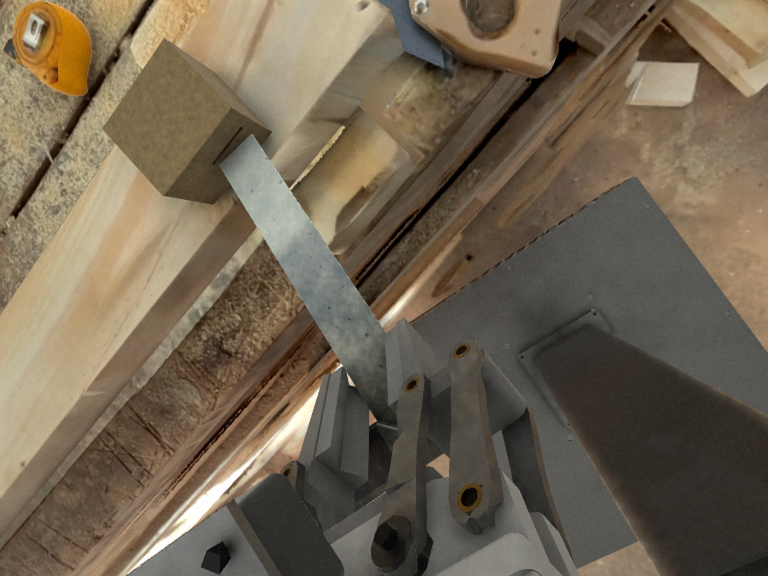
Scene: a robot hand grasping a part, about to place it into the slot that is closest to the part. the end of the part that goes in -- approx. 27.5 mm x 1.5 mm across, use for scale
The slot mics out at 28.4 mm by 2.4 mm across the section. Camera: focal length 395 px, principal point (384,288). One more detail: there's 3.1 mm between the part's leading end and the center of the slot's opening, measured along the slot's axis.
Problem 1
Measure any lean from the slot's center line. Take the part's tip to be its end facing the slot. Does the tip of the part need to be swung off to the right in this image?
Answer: No.
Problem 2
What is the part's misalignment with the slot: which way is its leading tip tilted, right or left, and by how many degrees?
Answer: Right, 9 degrees
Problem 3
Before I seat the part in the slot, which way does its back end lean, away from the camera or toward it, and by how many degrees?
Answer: Toward the camera, by 11 degrees.
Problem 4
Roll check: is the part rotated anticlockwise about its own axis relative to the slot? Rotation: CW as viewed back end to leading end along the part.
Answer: No
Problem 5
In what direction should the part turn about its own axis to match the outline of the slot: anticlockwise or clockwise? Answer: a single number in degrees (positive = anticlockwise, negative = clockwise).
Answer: 3
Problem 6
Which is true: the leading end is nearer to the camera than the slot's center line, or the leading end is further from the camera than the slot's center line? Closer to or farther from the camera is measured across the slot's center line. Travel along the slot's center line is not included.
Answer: Further
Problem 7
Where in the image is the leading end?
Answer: (235,150)
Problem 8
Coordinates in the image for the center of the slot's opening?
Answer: (227,146)
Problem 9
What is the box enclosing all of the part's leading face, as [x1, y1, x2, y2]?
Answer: [218, 133, 252, 166]
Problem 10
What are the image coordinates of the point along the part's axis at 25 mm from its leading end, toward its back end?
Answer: (255,180)
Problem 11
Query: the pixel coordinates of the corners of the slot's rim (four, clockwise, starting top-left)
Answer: (240,126), (243,127), (214,165), (211,164)
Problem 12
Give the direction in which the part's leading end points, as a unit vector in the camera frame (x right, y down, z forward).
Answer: [-0.55, -0.79, 0.28]
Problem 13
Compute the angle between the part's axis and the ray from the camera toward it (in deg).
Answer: 47
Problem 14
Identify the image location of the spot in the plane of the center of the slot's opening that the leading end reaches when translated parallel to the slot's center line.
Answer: (232,146)
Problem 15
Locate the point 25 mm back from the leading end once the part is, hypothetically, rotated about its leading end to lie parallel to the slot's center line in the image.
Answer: (263,179)
